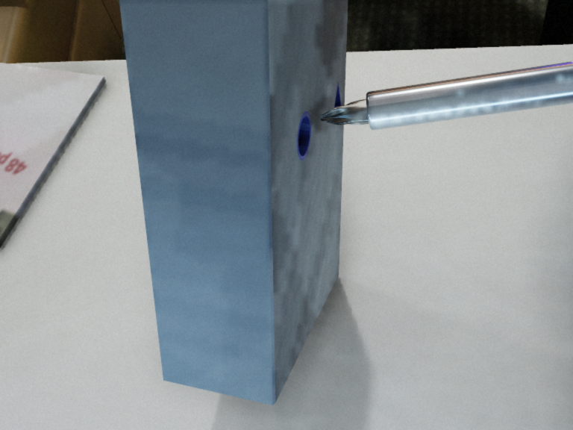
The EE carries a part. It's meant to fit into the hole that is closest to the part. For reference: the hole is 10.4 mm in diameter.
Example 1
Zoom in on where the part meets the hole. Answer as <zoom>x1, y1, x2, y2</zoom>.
<zoom>270, 30, 460, 220</zoom>
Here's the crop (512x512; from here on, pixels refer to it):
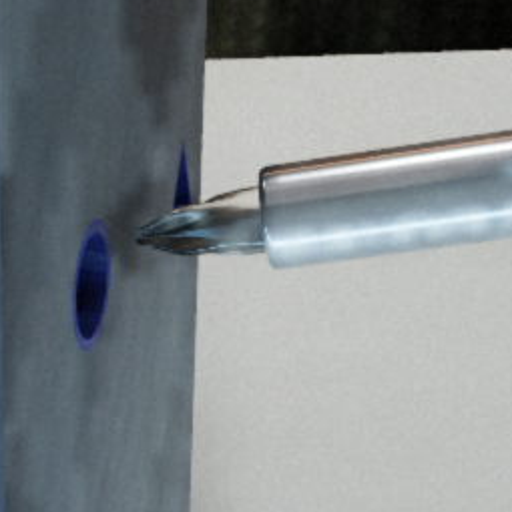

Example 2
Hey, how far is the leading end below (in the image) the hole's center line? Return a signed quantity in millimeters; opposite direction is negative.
-5

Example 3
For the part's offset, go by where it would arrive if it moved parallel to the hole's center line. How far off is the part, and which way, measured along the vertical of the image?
5 mm toward the top

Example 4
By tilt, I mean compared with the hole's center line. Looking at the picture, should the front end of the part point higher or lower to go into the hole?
higher

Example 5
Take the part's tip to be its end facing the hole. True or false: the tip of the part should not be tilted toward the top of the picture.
False

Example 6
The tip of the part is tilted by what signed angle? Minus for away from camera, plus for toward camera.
+5°

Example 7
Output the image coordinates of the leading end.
(136, 237)

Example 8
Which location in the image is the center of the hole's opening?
(92, 285)

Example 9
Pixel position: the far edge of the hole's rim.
(106, 286)

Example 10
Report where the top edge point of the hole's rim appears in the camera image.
(97, 231)

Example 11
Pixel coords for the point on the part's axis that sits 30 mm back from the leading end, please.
(460, 191)

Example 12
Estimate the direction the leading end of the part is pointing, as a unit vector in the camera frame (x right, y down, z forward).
[-0.97, 0.10, 0.22]

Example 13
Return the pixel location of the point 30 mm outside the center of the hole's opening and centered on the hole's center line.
(409, 316)

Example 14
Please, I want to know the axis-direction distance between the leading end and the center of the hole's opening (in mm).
4 mm

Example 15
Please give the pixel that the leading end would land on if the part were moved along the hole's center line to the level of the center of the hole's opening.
(98, 234)
